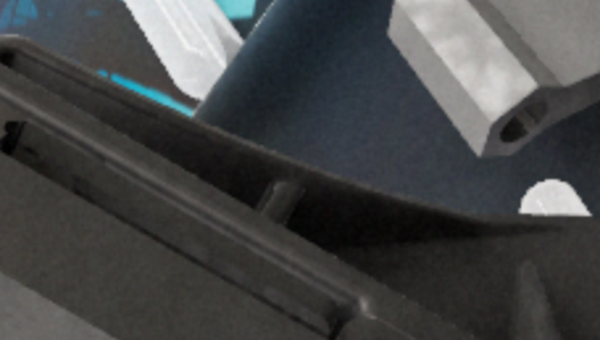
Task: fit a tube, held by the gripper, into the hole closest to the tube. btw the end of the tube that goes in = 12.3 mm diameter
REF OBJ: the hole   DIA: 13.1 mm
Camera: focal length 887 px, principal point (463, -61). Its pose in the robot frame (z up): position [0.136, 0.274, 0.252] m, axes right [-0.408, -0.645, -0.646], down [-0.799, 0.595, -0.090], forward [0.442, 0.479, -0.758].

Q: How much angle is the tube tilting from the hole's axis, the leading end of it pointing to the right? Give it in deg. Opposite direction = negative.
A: +3
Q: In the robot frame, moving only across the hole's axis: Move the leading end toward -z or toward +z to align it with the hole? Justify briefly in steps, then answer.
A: Move to the right ≈ 6.8 mm, along [0.21, -0.83, -0.52]
Move away from the viewer ≈ 0.4 mm, along [-0.13, 0.50, -0.85]
z: 6.8 × -0.52 + 0.4 × -0.85 = -3.9 mm
So: -z
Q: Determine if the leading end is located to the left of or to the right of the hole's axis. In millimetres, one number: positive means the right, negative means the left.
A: -6.8
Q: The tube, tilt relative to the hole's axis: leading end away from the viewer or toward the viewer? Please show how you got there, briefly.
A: If it were straight, the tube would be seen about 72° from end-on
It's seen about 57° from end-on
Its tail end leans 72 - 57 = 15° toward the viewer, so its leading end points away from the viewer
So: away
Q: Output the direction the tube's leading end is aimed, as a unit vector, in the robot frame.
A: [0.91, 0.32, -0.25]
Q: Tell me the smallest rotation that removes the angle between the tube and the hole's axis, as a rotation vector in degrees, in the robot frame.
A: [4, -14, -5]
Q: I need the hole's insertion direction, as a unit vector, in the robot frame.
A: [0.97, 0.25, 0.00]
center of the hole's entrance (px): (524, 122)
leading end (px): (537, 190)
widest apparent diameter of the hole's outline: 60 px
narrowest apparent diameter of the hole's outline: 23 px
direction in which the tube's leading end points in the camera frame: [-0.42, -0.52, 0.75]
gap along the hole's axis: 13.7 mm
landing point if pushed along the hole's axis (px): (500, 141)
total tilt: 16 degrees
